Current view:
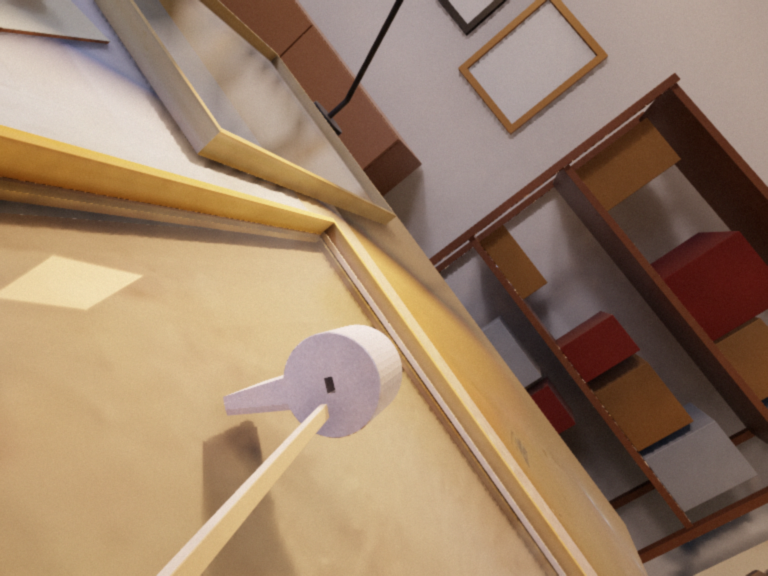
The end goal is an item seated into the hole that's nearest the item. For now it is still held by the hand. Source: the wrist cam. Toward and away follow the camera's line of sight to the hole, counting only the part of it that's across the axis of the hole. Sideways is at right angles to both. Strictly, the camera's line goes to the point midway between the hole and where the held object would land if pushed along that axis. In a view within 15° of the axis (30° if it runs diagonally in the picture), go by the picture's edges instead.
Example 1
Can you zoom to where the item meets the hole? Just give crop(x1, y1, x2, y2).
crop(290, 350, 400, 460)
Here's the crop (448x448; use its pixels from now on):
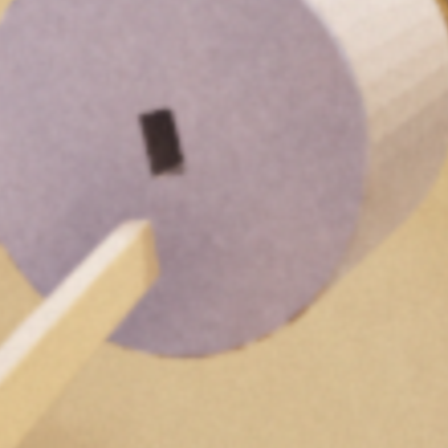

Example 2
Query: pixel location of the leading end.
[140, 249]

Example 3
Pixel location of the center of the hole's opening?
[162, 143]

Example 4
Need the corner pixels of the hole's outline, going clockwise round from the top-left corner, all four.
[138, 114], [171, 107], [186, 173], [153, 180]

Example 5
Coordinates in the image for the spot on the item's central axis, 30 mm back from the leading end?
[47, 359]

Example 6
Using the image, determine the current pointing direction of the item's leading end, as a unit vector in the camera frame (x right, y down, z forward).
[0.14, -0.05, 0.99]

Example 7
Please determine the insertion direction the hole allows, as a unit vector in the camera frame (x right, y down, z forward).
[0.29, -0.01, 0.96]

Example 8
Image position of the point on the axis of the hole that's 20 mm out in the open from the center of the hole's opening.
[80, 187]

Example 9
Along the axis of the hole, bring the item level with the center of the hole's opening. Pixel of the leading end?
[197, 213]

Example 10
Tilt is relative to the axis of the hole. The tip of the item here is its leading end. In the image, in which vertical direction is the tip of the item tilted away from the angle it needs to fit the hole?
Up

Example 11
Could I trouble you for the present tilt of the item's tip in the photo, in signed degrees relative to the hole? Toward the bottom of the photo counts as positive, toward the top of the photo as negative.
-6.4°

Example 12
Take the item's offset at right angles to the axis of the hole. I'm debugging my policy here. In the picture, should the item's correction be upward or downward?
Upward

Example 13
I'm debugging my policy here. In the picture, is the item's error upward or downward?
Downward

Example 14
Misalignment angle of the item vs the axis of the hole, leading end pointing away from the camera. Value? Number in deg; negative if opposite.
6.9
